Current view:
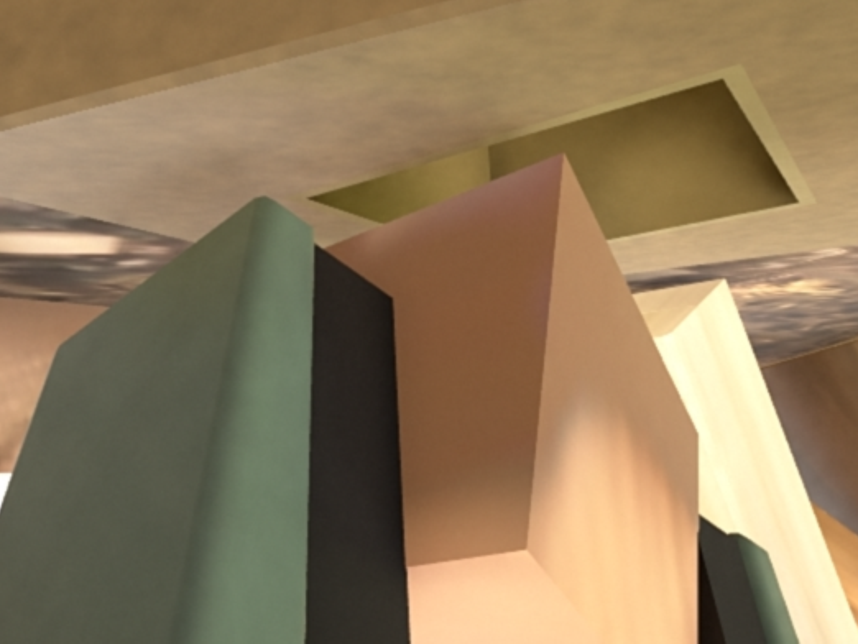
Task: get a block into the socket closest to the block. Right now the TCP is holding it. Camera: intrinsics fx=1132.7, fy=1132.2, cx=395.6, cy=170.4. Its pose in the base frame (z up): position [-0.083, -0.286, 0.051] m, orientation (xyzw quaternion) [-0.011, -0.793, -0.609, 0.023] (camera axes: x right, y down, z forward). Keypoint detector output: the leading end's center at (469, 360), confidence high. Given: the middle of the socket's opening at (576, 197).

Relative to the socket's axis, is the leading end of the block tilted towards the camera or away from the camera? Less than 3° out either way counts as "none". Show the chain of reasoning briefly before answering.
If it were straight, the block would be seen about 85° from end-on
It's seen about 61° from end-on
Its back end leans 85 - 61 = 24° towards the camera, so its leading end points away from the camera
Answer: Away
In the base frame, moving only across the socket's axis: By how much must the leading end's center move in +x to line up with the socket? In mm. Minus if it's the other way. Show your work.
Move right ≈ 10.2 mm, along [-0.99, -0.13, 0.00]
Move away from the camera ≈ 2.6 mm, along [-0.13, 0.99, 0.00]
x: 10.2 × -0.99 + 2.6 × -0.13 = -10.4 mm
Answer: -10.4
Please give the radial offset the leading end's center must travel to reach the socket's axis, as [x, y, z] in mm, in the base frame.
[-10.5, 1.2, 0.0]
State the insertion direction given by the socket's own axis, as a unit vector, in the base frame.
[0.00, 0.00, -1.00]
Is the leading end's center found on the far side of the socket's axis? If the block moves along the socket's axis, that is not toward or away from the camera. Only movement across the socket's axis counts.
No
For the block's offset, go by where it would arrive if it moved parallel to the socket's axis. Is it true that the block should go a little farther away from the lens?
Yes
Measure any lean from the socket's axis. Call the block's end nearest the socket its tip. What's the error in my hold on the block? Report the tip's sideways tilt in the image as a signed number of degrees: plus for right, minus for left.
9°
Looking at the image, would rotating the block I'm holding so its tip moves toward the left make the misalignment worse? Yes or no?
No
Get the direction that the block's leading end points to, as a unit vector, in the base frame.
[-0.21, 0.39, -0.90]
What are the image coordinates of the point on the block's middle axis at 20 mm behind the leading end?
(436, 599)
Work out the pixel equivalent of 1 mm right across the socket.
11.4
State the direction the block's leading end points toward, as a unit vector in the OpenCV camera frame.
[0.16, -0.77, 0.61]
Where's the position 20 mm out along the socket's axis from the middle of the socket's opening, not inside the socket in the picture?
(597, 428)
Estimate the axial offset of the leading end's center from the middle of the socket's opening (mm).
14.0 mm
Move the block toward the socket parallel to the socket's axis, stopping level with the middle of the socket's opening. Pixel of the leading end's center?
(458, 199)
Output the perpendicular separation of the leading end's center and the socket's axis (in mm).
10.6 mm
